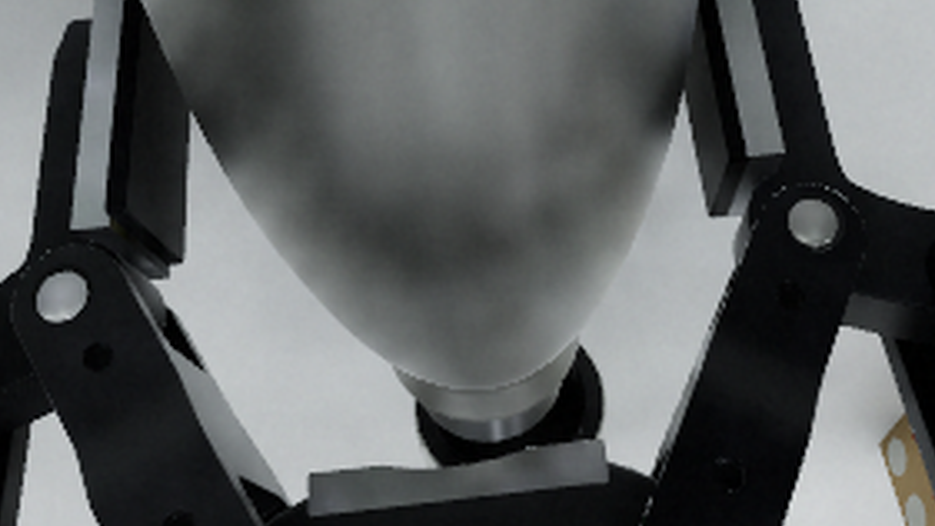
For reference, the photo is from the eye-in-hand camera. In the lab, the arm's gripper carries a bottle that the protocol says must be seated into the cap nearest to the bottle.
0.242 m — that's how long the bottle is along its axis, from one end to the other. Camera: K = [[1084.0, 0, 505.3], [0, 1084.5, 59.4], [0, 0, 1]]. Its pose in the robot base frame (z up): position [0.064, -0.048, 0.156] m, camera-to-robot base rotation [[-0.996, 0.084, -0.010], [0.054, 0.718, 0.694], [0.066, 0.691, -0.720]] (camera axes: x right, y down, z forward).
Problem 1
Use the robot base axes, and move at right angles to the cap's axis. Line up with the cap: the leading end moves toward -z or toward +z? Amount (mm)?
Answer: 2.0 mm +z
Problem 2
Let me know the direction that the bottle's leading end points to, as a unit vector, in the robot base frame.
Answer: [0.00, 1.00, -0.09]
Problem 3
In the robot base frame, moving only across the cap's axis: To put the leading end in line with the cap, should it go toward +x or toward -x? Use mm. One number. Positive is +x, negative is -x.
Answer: -3.8
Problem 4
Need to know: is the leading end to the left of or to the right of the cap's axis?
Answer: Left
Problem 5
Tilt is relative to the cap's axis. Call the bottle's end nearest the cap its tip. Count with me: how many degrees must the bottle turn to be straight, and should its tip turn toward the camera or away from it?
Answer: 5 degrees, toward the camera.
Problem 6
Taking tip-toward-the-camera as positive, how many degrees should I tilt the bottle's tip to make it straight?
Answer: 5 degrees
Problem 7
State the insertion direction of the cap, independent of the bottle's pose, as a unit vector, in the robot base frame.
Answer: [0.00, 1.00, -0.01]
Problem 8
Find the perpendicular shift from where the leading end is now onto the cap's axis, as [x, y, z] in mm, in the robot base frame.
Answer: [-3.8, 0.0, 2.0]
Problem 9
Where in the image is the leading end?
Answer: [488, 368]
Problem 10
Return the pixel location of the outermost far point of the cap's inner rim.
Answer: [500, 329]
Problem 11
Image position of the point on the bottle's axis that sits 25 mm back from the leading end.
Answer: [480, 314]
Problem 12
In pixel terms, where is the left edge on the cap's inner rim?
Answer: [432, 405]
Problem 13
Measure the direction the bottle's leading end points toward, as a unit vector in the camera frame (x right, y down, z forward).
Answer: [0.05, 0.65, 0.76]
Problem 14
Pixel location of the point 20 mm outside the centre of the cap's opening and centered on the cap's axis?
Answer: [504, 348]
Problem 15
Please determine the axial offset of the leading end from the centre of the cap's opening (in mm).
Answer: 8.9
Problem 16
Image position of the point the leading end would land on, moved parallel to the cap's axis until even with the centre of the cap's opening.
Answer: [491, 389]
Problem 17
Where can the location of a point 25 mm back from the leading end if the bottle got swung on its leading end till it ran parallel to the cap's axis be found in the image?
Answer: [480, 305]
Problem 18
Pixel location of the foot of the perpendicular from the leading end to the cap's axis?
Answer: [506, 375]
